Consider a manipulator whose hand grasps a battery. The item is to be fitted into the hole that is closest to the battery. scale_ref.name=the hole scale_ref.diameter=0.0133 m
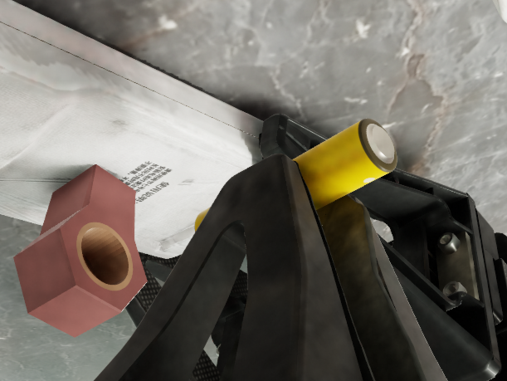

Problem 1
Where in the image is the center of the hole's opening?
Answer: [105, 255]
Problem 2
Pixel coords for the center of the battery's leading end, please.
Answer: [208, 236]
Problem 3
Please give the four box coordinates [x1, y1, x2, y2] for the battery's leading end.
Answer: [189, 213, 227, 260]
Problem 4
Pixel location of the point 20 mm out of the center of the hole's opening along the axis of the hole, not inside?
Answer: [172, 216]
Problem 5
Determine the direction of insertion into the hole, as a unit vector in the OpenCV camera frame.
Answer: [-0.76, 0.46, 0.46]
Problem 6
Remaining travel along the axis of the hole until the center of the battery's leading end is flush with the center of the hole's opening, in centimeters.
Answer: 2.54 cm
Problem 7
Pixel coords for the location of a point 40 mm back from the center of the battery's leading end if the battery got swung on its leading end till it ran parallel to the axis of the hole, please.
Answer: [375, 143]
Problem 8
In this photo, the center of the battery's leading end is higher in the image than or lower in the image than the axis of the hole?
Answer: Lower
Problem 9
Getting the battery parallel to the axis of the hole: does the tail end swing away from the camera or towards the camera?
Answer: Away
